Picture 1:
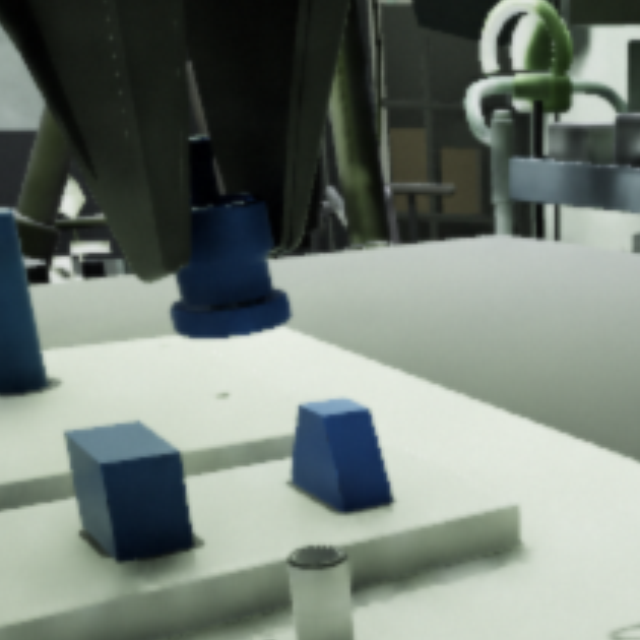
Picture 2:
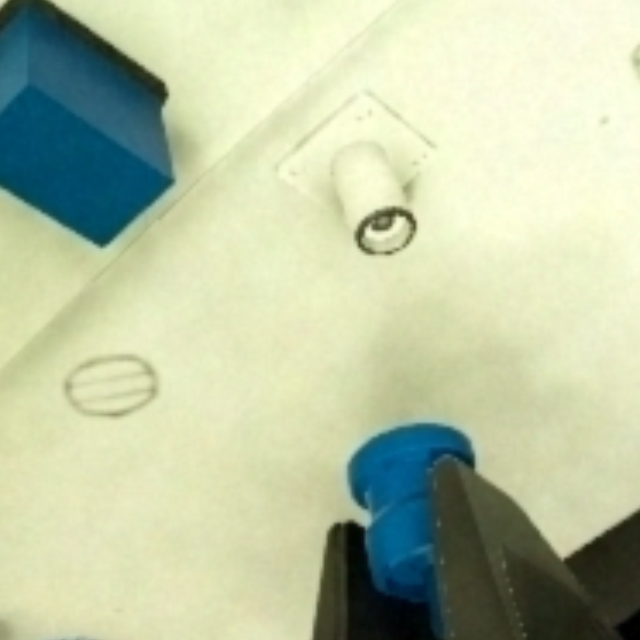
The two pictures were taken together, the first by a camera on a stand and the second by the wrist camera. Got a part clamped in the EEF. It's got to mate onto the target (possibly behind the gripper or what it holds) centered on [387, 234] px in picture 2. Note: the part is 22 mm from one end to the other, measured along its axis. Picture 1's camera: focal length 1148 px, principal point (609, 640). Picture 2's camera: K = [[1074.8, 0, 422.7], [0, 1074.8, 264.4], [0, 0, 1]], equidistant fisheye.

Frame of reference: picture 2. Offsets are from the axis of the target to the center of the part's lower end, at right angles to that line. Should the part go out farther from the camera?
No
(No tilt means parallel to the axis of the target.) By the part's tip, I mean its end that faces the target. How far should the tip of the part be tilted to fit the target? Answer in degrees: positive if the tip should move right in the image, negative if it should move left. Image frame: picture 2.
-5°
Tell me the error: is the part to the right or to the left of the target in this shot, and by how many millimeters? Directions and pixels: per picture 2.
To the left, 7.3 millimeters
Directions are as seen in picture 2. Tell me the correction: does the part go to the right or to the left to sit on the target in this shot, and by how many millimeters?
To the right, 7.3 millimeters
